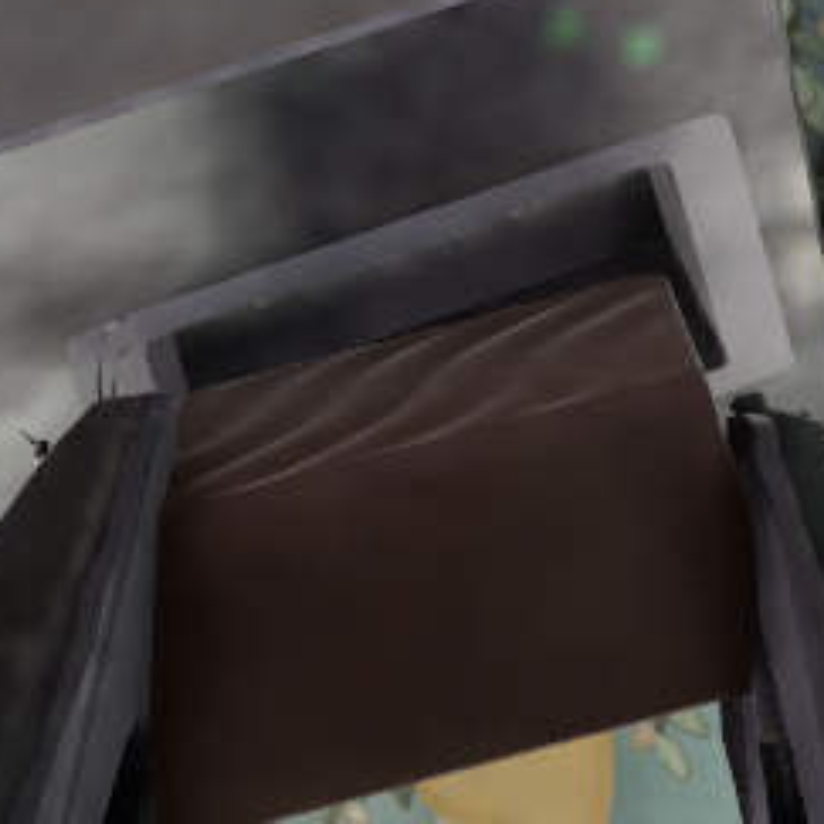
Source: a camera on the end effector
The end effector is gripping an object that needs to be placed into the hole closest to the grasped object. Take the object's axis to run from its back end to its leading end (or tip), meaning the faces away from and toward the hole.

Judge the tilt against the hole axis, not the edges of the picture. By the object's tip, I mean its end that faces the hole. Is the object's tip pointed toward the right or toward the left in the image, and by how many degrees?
Toward the right, 6°
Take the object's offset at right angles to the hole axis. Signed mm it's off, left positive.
1 mm
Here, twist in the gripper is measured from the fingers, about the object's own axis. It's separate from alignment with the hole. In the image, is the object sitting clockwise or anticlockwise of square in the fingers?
anticlockwise
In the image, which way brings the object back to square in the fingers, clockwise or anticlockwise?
clockwise
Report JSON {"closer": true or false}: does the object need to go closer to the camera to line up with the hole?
{"closer": true}
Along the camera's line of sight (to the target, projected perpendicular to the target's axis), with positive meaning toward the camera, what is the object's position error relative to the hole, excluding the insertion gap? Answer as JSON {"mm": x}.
{"mm": -2}
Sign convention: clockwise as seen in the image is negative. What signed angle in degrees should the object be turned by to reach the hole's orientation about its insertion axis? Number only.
2
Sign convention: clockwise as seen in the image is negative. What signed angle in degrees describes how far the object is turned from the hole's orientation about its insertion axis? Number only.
-2
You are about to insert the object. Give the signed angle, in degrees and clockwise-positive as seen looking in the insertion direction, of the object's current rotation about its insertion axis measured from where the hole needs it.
+2°
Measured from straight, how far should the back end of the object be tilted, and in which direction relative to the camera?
29°, away from the camera
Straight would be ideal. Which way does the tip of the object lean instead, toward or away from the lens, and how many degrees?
Away from the lens, 29°
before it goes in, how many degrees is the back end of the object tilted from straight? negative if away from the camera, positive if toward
+29°
